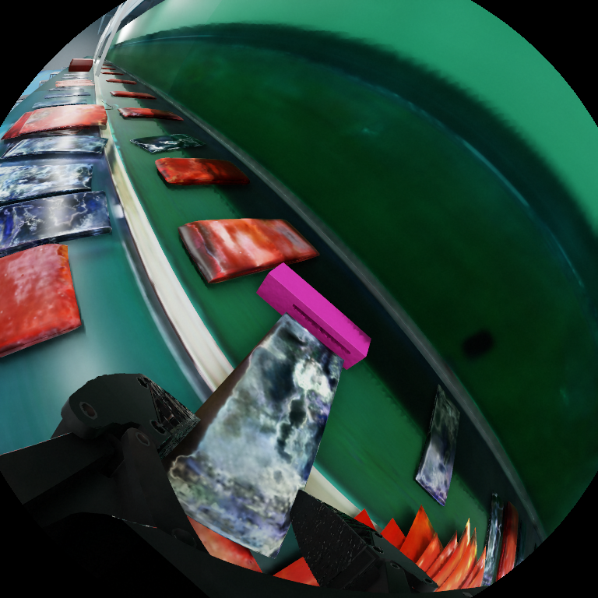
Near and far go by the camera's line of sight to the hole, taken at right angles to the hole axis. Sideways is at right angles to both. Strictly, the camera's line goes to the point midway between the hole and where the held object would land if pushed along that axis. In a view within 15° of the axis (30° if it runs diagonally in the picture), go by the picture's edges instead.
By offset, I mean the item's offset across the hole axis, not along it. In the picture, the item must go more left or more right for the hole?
More right
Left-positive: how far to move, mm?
-1.6 mm
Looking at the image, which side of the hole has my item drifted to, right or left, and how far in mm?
Left, 1.6 mm
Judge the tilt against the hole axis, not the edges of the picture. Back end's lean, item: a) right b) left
a
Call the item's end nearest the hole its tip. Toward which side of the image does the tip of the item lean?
Left
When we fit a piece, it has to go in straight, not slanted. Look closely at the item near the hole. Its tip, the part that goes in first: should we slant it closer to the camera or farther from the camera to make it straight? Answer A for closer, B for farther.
A
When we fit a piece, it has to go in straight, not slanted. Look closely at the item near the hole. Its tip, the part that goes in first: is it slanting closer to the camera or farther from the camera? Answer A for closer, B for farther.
B
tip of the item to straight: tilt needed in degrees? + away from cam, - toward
-9.2°
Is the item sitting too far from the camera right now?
Yes
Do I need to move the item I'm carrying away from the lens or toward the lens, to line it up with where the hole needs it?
I need to move it toward the lens.
